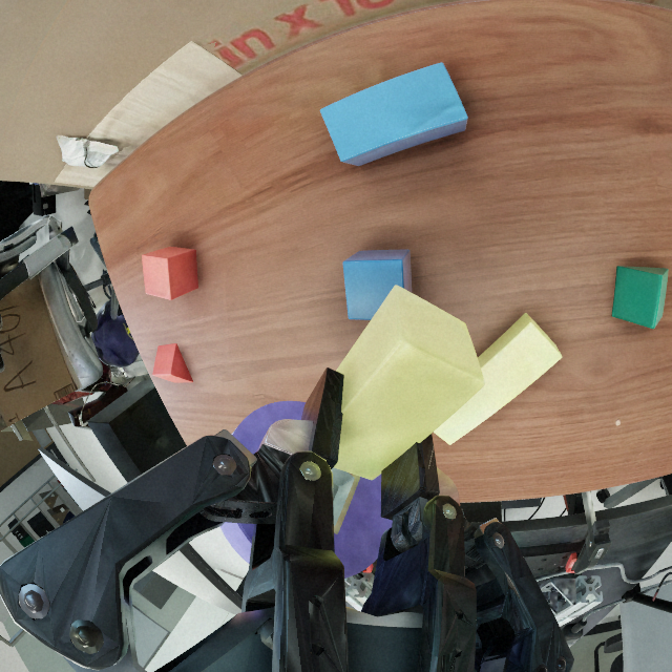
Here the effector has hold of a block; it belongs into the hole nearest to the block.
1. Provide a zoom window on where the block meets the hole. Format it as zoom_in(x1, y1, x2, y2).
zoom_in(190, 210, 510, 530)
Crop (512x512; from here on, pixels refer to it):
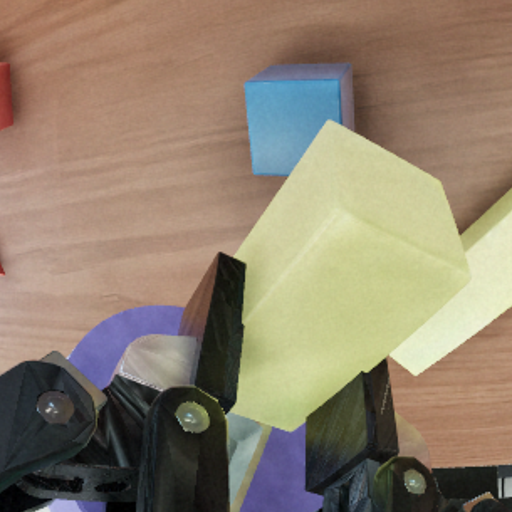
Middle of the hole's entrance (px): (208, 436)
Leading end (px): (244, 365)
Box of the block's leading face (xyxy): [180, 300, 296, 433]
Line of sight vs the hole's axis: 39°
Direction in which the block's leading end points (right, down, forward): [-0.44, 0.69, 0.58]
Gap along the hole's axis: 28 mm
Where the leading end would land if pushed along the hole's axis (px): (187, 409)
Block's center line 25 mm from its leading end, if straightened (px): (311, 312)
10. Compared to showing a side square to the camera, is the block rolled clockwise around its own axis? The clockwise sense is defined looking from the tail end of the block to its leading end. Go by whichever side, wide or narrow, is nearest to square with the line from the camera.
No
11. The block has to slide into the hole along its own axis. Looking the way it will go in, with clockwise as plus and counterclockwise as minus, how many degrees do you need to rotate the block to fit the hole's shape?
+16°
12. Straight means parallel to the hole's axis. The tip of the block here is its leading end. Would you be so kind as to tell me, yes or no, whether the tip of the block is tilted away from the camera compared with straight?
Yes
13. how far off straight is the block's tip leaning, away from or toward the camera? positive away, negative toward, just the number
+6°
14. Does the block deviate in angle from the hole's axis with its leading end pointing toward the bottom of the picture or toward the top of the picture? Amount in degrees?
5° down
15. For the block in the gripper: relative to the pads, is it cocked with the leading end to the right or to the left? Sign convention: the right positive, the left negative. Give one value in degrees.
-1
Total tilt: 8°
